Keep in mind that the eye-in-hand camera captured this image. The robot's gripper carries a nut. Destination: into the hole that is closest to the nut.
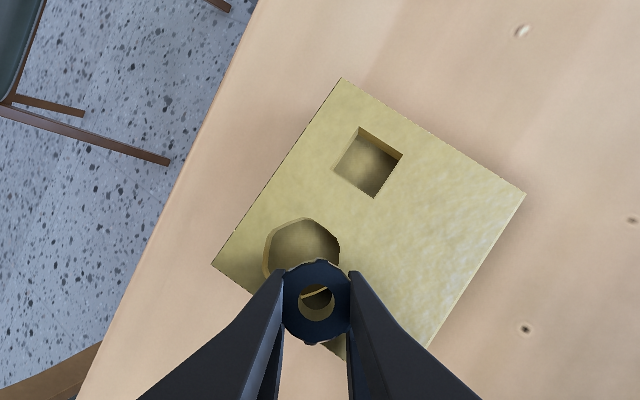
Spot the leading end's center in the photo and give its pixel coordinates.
(316, 293)
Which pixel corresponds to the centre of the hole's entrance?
(300, 257)
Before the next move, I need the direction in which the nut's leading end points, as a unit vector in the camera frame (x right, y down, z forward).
[-0.01, 0.08, 1.00]
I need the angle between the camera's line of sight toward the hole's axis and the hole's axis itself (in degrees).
6.1 deg
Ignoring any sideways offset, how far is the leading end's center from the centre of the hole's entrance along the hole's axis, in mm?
Hard to tell from nearly end-on: probably 0 to 12 mm. A side view would settle it.
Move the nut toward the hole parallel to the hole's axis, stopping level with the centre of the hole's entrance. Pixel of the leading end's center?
(316, 292)
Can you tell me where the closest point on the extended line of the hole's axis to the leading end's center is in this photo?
(300, 257)
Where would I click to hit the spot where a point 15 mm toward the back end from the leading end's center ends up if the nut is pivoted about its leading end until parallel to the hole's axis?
(312, 300)
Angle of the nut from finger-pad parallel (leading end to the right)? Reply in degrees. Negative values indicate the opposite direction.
0.1
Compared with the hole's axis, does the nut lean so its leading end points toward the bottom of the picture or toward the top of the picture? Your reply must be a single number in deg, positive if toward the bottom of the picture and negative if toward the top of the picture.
-1.8
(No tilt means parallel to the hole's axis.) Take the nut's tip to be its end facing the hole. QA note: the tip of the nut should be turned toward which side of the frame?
Right
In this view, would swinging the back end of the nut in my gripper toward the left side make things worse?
No
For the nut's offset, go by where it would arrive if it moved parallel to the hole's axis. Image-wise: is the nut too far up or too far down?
Too far down
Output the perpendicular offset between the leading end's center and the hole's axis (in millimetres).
11.4 mm
